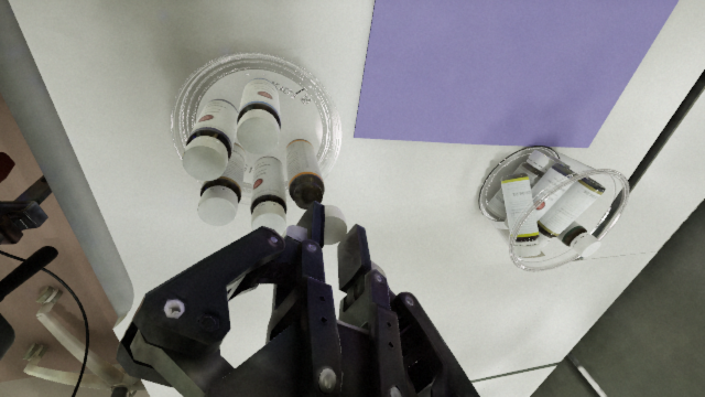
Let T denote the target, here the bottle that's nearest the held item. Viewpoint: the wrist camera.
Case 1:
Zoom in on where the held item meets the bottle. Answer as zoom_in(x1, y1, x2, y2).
zoom_in(250, 140, 370, 260)
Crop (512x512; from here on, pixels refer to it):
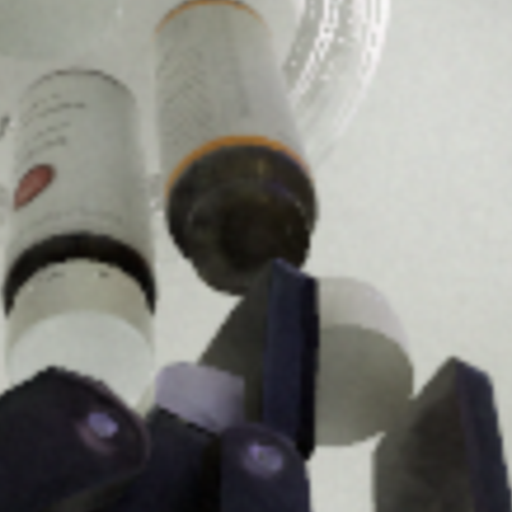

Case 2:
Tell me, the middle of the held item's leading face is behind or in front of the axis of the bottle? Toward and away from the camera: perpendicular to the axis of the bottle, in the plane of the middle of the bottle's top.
Behind
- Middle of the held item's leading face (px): (329, 334)
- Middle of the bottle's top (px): (250, 248)
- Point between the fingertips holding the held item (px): (343, 359)
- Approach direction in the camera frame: [-0.22, -0.56, 0.80]
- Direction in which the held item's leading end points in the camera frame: [-0.19, -0.50, 0.85]
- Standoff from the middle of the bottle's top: 14 mm
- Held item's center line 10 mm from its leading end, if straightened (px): (340, 378)
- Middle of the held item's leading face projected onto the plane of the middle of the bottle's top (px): (315, 279)
